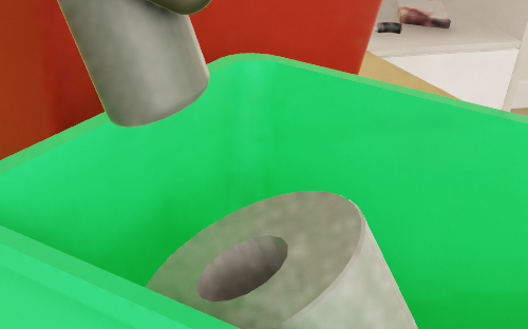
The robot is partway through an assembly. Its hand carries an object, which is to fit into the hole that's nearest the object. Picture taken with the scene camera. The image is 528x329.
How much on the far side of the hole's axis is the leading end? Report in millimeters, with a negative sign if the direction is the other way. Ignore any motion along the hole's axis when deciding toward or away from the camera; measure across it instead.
-3.5

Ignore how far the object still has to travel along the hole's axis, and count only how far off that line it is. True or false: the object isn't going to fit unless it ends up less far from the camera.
False

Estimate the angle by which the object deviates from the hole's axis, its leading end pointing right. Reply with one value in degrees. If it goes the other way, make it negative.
-8

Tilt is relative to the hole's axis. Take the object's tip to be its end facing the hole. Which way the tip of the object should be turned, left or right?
It should be turned to the right.
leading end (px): (161, 105)
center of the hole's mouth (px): (241, 267)
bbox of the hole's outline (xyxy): [197, 236, 287, 301]
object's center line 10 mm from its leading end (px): (136, 41)
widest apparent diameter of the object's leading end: 109 px
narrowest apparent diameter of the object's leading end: 32 px
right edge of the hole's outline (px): (286, 241)
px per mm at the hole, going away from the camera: 2.9
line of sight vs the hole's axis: 61°
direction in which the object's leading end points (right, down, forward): [0.39, 0.79, 0.48]
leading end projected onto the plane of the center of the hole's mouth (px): (257, 270)
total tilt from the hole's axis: 8°
